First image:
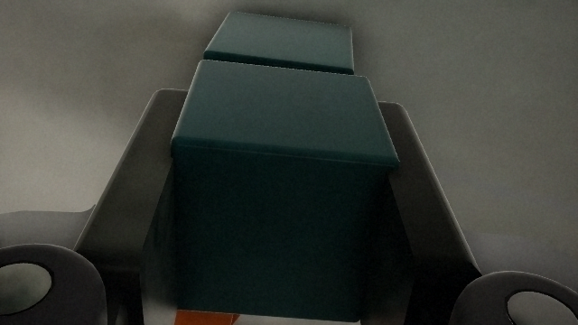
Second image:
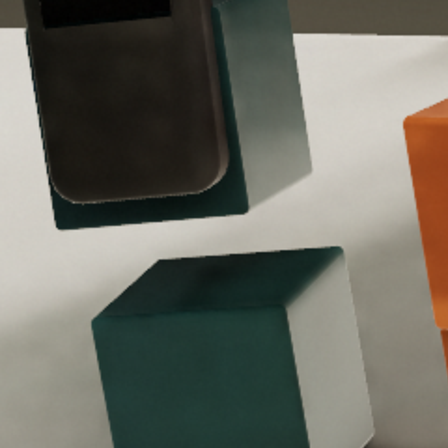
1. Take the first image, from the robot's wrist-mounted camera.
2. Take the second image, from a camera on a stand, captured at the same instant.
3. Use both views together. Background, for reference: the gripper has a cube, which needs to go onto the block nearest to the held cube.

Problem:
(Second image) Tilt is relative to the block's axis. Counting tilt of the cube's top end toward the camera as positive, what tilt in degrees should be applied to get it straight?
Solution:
5°
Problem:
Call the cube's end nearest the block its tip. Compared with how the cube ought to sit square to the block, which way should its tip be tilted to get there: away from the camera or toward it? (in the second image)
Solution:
Away from the camera
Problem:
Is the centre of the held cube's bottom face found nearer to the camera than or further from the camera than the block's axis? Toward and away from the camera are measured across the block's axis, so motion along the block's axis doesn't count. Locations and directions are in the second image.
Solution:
further
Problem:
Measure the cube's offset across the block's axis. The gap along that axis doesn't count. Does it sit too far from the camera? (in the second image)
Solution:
Yes.
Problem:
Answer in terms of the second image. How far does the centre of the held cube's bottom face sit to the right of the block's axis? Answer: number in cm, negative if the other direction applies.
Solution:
-0.22
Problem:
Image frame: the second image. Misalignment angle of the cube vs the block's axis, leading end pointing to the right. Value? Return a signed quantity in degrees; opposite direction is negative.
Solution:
-1
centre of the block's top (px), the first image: (271, 128)
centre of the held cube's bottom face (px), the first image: (276, 141)
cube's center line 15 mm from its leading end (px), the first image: (275, 194)
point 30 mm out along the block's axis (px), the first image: (248, 233)
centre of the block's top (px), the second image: (217, 281)
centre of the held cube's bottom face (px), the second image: (186, 203)
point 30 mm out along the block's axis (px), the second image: (177, 47)
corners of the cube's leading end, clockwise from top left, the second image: (54, 232), (128, 192), (315, 175), (248, 215)
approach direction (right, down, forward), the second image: [0.17, 0.95, 0.25]
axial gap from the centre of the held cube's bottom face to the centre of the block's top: 0.98 cm
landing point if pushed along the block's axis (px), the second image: (199, 279)
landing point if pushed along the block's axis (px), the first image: (281, 115)
